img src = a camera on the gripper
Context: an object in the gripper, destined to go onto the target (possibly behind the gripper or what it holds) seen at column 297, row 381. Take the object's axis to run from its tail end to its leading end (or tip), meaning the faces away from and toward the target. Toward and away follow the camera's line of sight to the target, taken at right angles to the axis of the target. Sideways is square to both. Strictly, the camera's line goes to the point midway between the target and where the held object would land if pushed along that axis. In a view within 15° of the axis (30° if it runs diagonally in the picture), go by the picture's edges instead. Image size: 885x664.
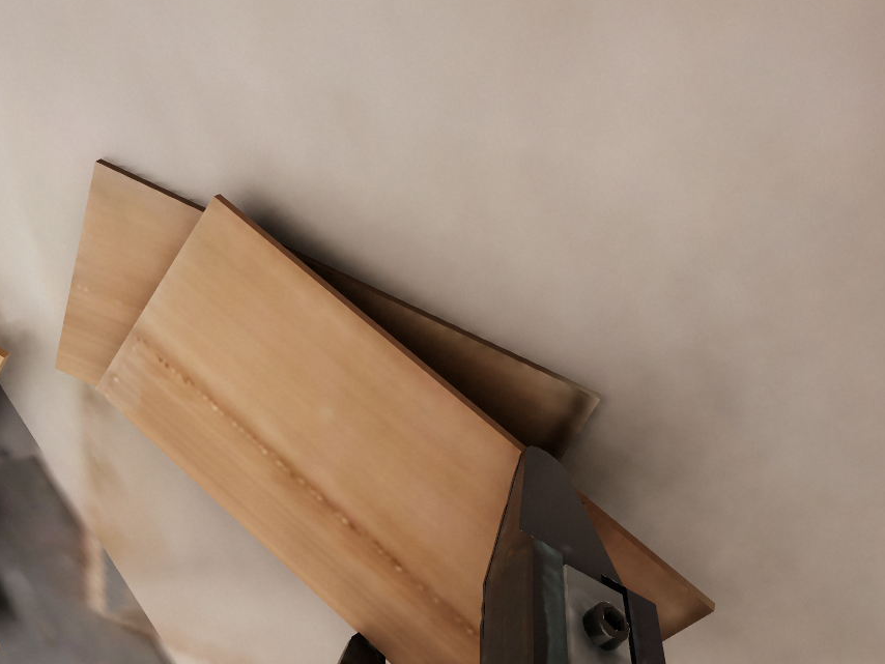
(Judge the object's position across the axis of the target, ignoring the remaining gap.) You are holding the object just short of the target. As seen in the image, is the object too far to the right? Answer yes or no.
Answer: Yes

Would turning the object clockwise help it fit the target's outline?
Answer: No.

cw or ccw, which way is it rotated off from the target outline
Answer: cw

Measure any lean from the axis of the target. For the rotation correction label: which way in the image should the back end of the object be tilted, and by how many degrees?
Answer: Right, 12°
